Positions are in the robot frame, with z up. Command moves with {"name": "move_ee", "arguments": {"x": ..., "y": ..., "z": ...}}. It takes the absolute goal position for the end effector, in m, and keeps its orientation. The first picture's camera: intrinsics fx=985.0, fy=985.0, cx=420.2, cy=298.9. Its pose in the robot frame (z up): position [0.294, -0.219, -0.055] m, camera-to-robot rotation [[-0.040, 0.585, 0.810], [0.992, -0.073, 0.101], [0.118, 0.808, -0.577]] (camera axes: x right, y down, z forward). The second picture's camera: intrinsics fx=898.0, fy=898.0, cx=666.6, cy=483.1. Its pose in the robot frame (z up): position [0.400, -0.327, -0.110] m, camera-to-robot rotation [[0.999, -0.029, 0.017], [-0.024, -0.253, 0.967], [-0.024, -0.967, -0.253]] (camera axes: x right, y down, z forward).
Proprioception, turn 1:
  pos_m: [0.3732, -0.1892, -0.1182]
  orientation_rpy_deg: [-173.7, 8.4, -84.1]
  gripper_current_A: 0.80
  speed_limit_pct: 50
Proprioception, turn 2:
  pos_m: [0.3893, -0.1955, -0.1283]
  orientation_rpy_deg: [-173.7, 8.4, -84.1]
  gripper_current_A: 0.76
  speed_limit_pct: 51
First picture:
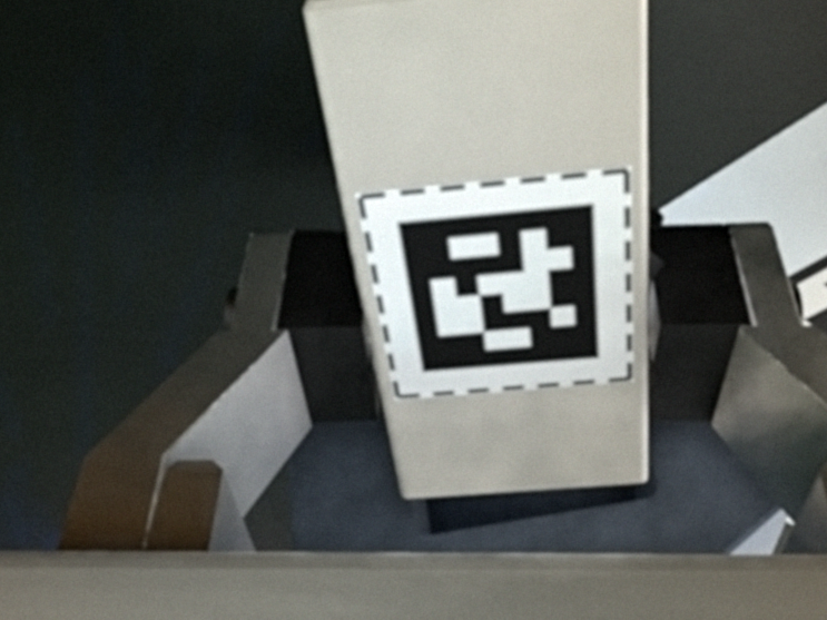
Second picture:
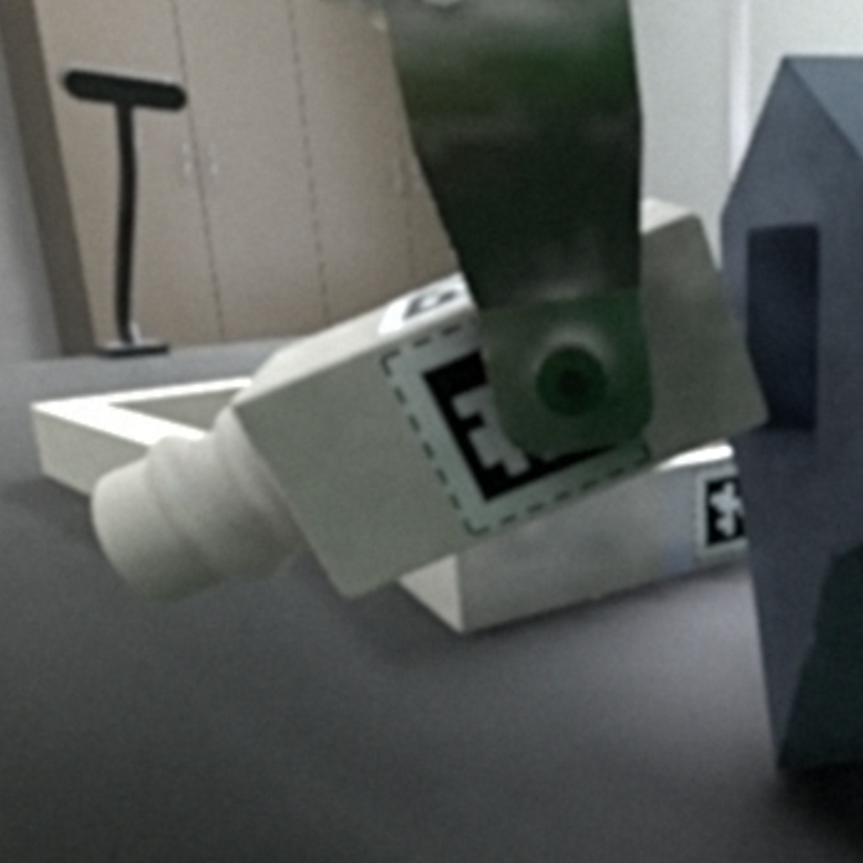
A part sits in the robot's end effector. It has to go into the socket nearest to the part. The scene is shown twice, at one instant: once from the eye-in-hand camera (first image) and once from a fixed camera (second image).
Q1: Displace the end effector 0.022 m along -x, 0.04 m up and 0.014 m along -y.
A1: {"name": "move_ee", "arguments": {"x": 0.3673, "y": -0.2095, "z": -0.0883}}
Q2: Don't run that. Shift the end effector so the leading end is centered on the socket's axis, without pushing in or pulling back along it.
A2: {"name": "move_ee", "arguments": {"x": 0.3892, "y": -0.1952, "z": -0.1346}}
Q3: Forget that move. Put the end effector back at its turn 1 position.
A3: {"name": "move_ee", "arguments": {"x": 0.3732, "y": -0.1892, "z": -0.1182}}
